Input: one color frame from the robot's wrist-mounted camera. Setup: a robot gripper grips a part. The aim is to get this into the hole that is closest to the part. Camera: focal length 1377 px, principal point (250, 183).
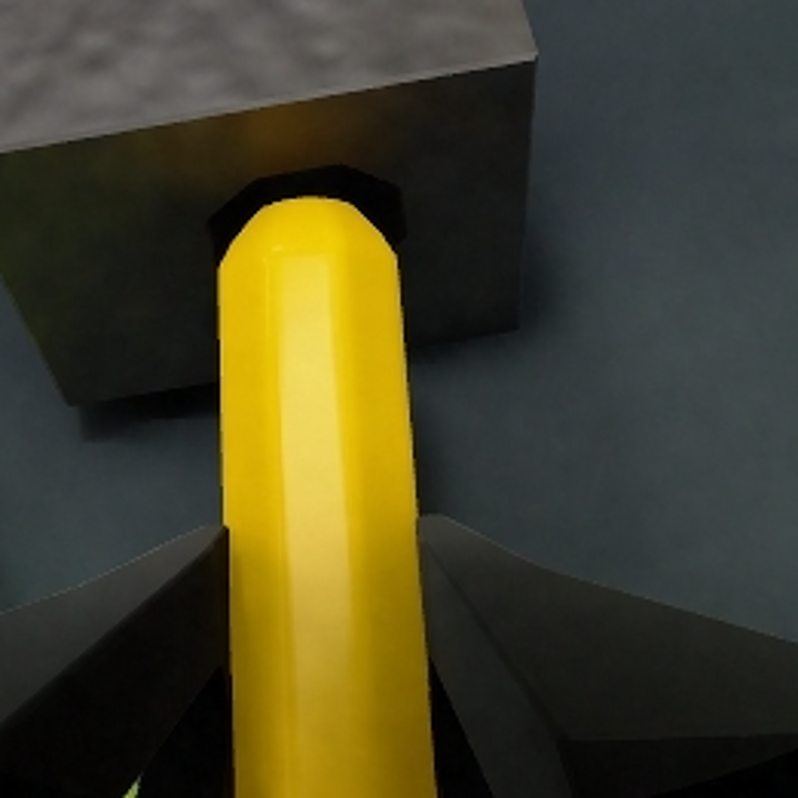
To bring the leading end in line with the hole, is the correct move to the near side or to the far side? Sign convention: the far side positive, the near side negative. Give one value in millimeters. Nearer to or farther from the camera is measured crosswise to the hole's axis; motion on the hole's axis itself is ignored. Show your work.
Leading end at (306, 217), hole at (308, 230)
Gap along the axis ≈ 4.2 mm
Pushed straight in, it lands at (300, 184)
Its miss has a component of 45.9 px to the near side
Scale that way ≈ 5.35 px/mm
Offset = 45.9 / 5.35 = 8.6 mm
Answer: 8.6
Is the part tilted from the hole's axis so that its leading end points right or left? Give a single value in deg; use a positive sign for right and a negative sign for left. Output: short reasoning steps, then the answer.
Leading end at (306, 217)
50 mm back along its center line: (332, 741)
If it were straight, that would be at (394, 716)
The difference has a component of 67.9 px left
At about 11.84 px/mm, that's 67.9 / 11.84 = 5.7 mm
Its rear end leans asin(5.7 / 50) = 7° that way, so its leading end points right
Answer: 7
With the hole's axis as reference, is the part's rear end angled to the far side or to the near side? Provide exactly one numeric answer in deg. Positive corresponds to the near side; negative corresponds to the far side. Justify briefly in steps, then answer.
If it were straight, the part would be seen about 55° from end-on
It's seen about 67° from end-on
Its rear end leans 67 - 55 = 12° to the far side, so its leading end points to the near side
Answer: -12
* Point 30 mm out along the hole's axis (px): (352, 483)
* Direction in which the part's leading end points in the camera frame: [-0.03, -0.91, 0.42]
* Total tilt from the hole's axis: 13 degrees
